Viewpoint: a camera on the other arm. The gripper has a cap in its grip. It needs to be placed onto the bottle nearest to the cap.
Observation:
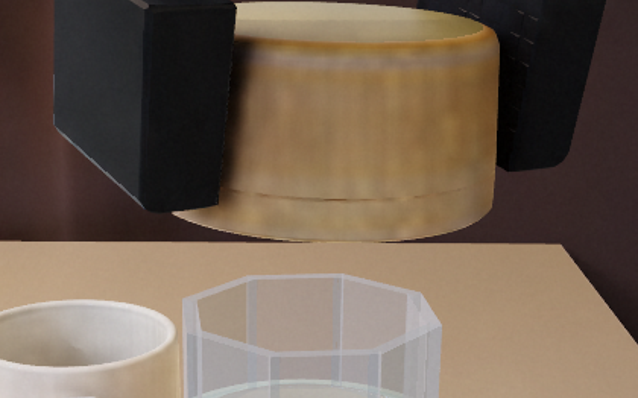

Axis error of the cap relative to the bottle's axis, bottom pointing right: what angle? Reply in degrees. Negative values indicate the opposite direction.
-1

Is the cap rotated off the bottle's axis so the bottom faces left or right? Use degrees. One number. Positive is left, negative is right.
1

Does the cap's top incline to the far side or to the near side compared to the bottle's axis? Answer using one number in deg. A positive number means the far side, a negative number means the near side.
0

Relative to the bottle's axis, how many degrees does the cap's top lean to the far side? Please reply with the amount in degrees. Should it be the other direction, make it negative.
0

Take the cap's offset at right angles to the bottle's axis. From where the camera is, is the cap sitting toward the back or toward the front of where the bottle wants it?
front

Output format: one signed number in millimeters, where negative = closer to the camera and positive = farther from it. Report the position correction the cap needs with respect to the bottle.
2

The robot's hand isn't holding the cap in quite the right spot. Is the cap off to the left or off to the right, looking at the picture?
It's off to the right.

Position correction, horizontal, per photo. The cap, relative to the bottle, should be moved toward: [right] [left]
Left
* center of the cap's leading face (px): (322, 197)
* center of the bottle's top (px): (309, 311)
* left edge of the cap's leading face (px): (153, 191)
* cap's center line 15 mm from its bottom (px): (328, 34)
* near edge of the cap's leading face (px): (322, 244)
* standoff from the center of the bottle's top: 12 mm
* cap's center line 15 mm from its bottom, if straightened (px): (325, 34)
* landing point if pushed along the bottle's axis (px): (319, 316)
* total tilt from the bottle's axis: 1°
